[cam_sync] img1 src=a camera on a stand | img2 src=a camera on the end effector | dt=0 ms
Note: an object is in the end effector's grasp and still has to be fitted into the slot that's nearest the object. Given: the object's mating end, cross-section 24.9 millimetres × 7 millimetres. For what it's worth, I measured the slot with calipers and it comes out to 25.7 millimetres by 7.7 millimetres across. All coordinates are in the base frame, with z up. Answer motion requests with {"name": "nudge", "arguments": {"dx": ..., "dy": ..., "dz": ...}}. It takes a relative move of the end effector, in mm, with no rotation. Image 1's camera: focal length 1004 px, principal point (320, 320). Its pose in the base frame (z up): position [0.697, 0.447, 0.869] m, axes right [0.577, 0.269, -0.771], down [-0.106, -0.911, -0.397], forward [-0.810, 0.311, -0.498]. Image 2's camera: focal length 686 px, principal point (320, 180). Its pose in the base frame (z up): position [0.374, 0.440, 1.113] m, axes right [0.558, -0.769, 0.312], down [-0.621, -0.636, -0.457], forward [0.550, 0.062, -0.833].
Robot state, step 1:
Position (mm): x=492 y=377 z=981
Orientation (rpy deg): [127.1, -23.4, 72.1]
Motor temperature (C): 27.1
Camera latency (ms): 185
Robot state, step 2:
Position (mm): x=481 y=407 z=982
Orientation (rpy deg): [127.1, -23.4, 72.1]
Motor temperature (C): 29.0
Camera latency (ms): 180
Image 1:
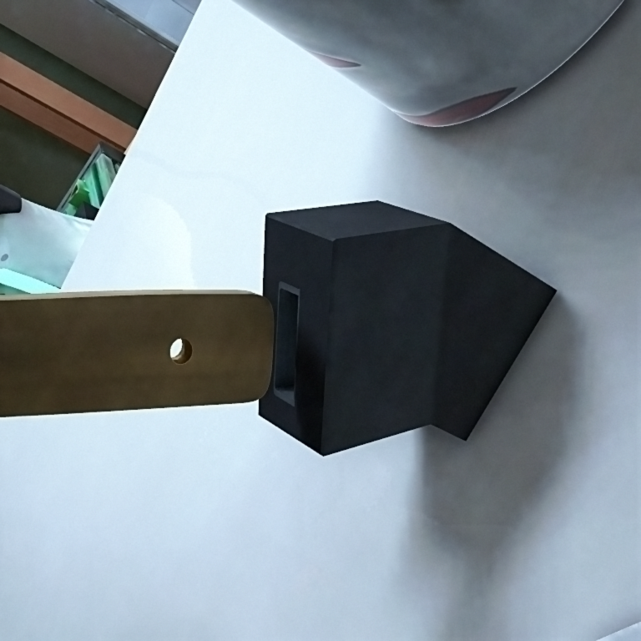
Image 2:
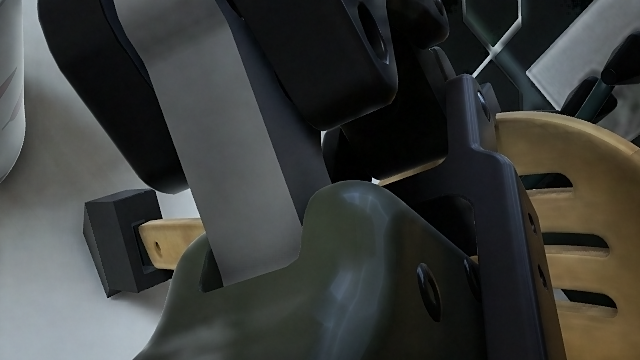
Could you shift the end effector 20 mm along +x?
{"name": "nudge", "arguments": {"dx": 20, "dy": 0, "dz": 0}}
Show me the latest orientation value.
[127.1, -23.4, 72.1]
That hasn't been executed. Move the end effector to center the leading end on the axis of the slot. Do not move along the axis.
{"name": "nudge", "arguments": {"dx": -1, "dy": 0, "dz": 0}}
